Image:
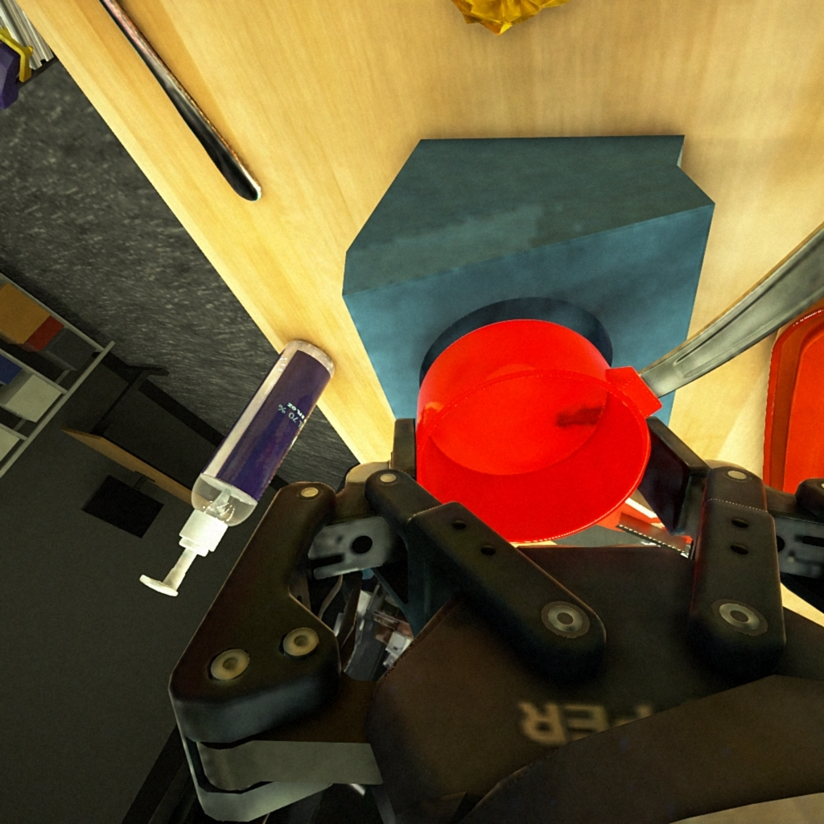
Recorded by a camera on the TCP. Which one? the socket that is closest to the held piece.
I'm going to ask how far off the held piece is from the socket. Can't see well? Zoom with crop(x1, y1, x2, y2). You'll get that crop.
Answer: crop(360, 250, 690, 580)
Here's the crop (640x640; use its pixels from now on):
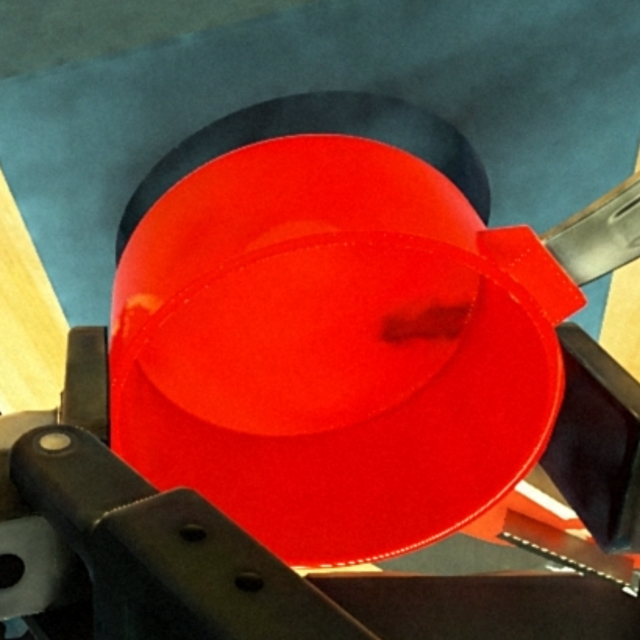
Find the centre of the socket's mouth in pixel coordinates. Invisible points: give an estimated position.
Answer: (299, 247)
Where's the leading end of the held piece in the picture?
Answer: (296, 298)
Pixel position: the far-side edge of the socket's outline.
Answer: (326, 357)
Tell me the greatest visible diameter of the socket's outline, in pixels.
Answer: 382
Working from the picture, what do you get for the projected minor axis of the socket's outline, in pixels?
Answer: 262
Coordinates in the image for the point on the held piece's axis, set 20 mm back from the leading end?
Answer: (313, 364)
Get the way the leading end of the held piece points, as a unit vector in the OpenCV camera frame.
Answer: [0.02, -0.59, 0.81]
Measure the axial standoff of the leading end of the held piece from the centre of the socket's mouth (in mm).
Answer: 14.1
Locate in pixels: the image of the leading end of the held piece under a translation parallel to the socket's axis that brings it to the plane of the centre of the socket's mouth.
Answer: (284, 247)
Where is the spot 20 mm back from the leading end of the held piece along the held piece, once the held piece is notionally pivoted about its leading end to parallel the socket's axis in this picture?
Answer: (316, 380)
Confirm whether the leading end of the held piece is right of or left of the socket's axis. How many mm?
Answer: 3.1 mm left
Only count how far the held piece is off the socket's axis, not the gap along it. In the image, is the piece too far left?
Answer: Yes
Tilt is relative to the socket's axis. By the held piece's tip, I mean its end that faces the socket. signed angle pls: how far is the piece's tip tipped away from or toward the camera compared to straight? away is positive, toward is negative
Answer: +12°
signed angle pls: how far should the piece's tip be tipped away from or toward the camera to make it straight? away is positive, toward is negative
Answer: -12°
